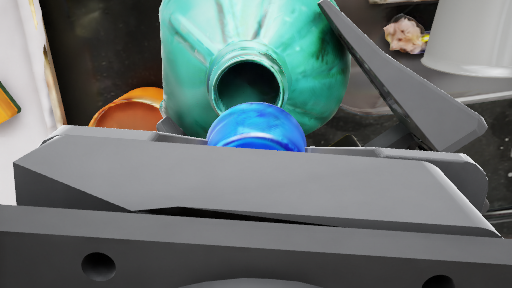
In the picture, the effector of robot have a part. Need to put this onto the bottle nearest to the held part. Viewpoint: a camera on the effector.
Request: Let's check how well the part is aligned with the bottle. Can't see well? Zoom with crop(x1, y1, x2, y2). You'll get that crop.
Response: crop(110, 0, 360, 250)
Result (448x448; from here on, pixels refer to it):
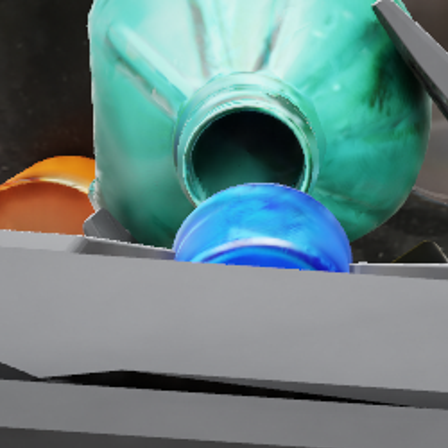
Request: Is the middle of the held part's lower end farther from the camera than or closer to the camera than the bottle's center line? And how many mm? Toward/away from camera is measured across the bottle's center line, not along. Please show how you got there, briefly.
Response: Leading end at (261, 260), bottle at (247, 169)
Gap along the axis ≈ 15.5 mm
Pushed straight on, it lands at (260, 235)
Its miss has a component of 66.3 px farther from the camera
Scale that way ≈ 4.57 px/mm
Offset = 66.3 / 4.57 = 14.5 mm
=> Farther, 14.5 mm
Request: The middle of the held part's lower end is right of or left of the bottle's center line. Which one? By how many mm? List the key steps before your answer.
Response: Leading end at (261, 260), bottle at (247, 169)
Gap along the axis ≈ 15.5 mm
Pushed straight on, it lands at (260, 235)
Its miss has a component of 12.5 px right
Scale that way ≈ 4.75 px/mm
Offset = 12.5 / 4.75 = 2.6 mm
=> Right, 2.6 mm
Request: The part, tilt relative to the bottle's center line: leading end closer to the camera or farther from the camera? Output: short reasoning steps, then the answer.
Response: Leading end at (261, 260)
10 mm back along its center line: (261, 288)
If it were straight, that would be at (262, 279)
The difference has a component of 9.4 px farther from the camera
At about 5.02 px/mm, that's 9.4 / 5.02 = 1.9 mm
Its rear end leans asin(1.9 / 10) = 11° that way, so its leading end points closer to the camera
=> Closer
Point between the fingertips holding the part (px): (259, 290)
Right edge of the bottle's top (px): (313, 168)
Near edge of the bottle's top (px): (247, 103)
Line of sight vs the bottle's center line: 14 deg
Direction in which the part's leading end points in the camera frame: [0.01, -0.52, 0.86]
